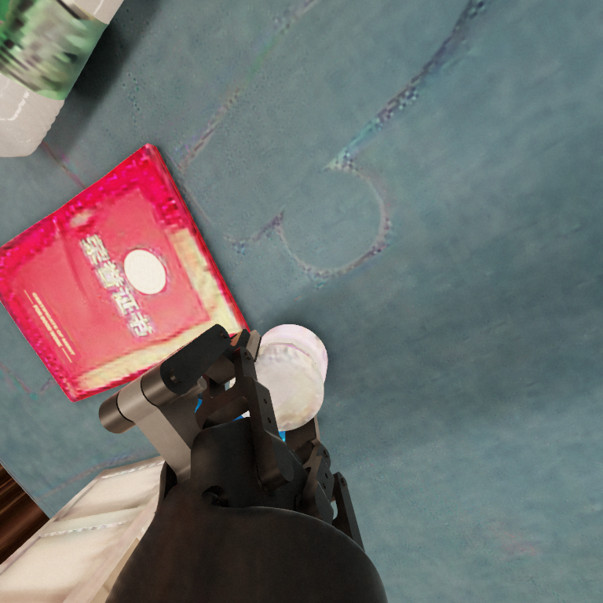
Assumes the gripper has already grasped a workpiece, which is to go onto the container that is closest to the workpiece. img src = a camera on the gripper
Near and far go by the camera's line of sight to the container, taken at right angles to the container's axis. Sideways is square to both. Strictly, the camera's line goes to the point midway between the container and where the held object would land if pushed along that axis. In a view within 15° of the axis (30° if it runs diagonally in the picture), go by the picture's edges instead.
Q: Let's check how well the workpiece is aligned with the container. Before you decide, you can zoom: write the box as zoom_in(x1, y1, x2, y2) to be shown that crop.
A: zoom_in(190, 320, 330, 460)
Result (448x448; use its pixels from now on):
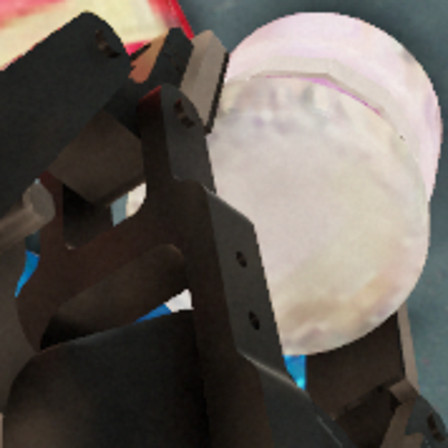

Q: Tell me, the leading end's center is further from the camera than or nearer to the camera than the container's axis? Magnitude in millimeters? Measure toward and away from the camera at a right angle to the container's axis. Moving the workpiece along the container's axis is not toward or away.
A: nearer, 4.1 mm

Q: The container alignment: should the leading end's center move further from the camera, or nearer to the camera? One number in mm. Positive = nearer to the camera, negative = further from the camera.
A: -4.1

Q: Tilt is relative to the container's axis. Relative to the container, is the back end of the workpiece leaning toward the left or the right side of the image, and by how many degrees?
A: Toward the right side, 9 degrees

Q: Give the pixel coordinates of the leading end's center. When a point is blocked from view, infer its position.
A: (281, 206)

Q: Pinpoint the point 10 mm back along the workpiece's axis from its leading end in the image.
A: (274, 238)

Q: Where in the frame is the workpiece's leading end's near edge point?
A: (339, 89)

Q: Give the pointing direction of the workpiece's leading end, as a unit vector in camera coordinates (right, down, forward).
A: [0.06, -0.33, 0.94]

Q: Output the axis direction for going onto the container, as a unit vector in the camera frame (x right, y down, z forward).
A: [0.20, -0.27, 0.94]

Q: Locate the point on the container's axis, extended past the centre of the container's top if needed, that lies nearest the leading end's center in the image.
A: (278, 224)

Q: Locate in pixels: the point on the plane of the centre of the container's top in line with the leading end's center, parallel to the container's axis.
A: (303, 162)

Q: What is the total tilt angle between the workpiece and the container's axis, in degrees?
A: 9°
